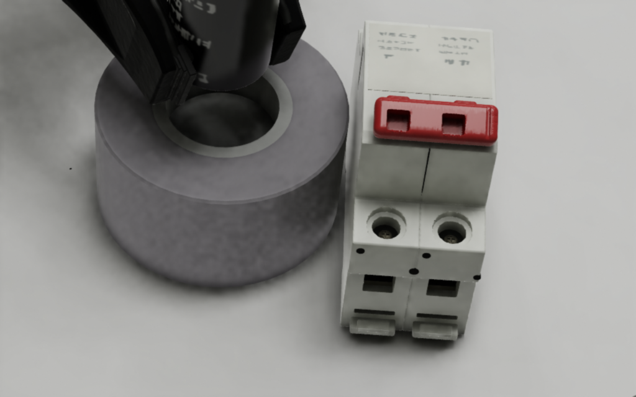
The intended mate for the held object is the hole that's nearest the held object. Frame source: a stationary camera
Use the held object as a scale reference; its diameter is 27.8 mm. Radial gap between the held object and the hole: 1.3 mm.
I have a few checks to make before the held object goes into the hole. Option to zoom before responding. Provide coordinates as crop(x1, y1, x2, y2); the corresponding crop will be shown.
crop(120, 0, 340, 220)
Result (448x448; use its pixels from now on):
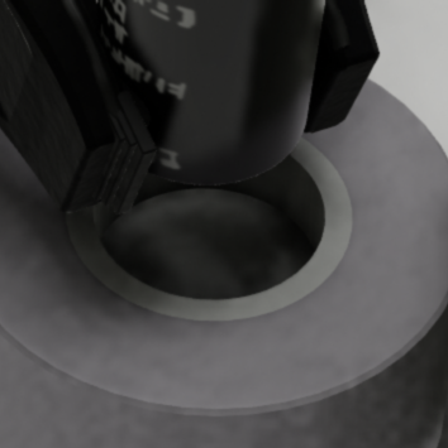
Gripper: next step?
Swing the held object's back end 3 deg left, pivoting on its bottom. Shift the held object 0.0021 m right and 0.0011 m toward the camera. Then push it straight in.
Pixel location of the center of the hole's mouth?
[209, 212]
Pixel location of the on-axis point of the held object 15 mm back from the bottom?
[207, 28]
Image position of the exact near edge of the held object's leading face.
[193, 190]
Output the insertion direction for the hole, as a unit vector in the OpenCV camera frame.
[-0.08, 0.64, 0.77]
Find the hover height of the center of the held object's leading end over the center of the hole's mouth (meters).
0.0182 m
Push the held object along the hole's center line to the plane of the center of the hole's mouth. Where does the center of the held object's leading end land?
[193, 205]
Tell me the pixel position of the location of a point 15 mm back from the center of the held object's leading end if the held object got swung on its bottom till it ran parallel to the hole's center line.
[201, 25]
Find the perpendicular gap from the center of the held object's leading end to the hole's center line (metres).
0.0024 m
